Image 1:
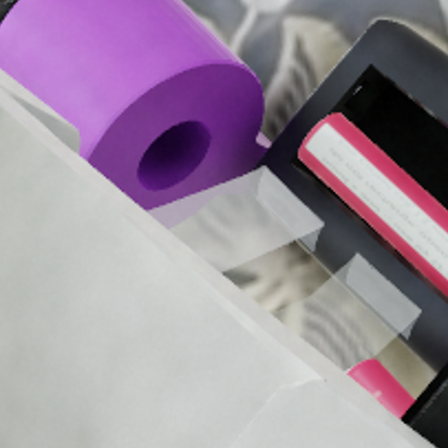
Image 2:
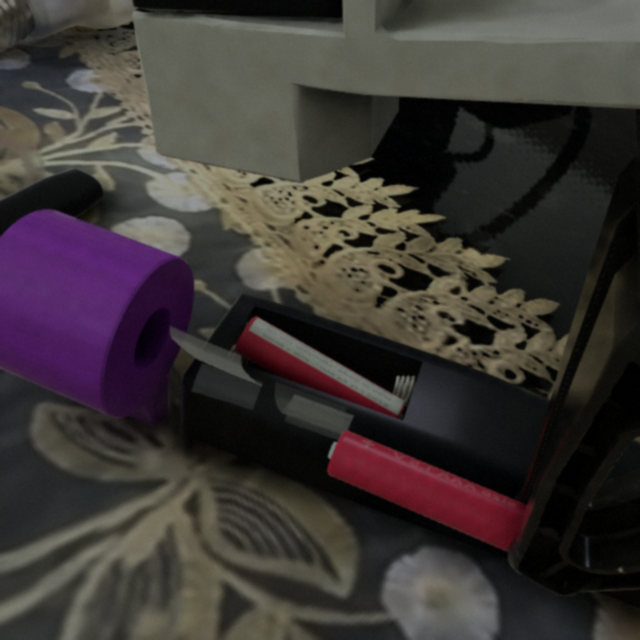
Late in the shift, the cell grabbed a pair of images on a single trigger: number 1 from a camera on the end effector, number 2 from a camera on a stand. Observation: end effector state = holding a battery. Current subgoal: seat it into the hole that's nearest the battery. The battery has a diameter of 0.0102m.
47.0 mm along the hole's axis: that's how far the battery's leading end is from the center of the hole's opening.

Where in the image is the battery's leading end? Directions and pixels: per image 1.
(347, 375)
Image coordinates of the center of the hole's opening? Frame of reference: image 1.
(174, 156)
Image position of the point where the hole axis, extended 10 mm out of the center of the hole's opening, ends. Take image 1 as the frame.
(208, 193)
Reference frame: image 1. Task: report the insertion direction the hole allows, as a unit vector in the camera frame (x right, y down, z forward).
[-0.69, -0.64, 0.34]
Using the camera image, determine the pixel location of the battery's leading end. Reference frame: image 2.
(331, 449)
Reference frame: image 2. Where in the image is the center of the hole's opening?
(152, 338)
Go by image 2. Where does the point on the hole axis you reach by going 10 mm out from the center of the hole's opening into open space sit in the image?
(191, 354)
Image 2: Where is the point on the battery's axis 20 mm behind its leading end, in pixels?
(418, 486)
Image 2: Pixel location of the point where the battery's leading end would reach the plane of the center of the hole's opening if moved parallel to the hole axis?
(141, 371)
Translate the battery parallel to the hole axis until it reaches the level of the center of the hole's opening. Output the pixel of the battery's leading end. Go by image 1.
(176, 185)
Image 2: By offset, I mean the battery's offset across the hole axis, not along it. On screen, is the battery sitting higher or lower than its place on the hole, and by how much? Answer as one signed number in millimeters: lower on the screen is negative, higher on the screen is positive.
-7.7 mm
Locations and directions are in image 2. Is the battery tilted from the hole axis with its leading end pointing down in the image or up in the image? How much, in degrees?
0°
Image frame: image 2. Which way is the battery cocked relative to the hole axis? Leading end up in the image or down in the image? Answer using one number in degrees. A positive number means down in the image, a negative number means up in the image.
0
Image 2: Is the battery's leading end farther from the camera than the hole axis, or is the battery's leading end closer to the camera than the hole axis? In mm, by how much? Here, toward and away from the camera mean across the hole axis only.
1.8 mm farther
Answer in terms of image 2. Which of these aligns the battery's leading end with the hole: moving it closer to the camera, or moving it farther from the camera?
closer
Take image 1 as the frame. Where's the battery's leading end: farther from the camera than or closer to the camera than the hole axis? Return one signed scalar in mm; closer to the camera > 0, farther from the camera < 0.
-7.3
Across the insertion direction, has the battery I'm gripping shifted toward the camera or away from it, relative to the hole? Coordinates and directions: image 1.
It has shifted away from the camera.
